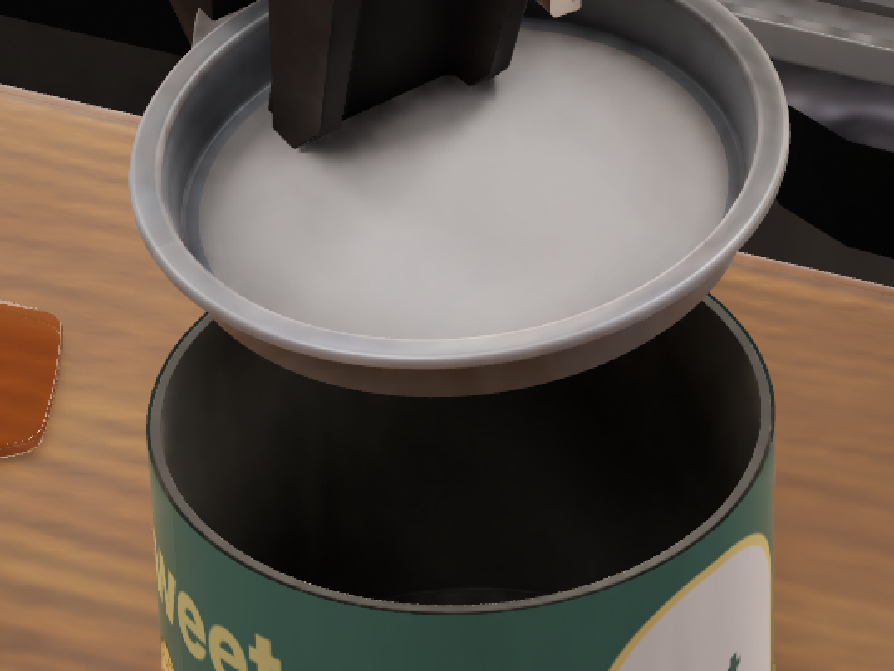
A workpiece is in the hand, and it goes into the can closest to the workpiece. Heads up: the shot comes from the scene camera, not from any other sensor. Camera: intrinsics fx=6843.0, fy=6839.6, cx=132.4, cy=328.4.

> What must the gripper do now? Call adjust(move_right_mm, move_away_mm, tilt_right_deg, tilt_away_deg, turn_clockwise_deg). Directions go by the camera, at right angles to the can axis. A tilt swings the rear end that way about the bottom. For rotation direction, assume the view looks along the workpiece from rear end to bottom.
adjust(-1.0, -5.5, 4, 3, 0)
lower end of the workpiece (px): [464, 206]
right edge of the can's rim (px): [764, 405]
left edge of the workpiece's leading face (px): [174, 231]
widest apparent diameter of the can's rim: 600 px
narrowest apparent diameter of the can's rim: 371 px
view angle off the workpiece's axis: 50.6°
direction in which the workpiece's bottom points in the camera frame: [0.13, 0.76, 0.64]
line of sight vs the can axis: 51.8°
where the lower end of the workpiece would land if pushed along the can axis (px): [469, 381]
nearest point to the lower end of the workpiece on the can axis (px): [455, 238]
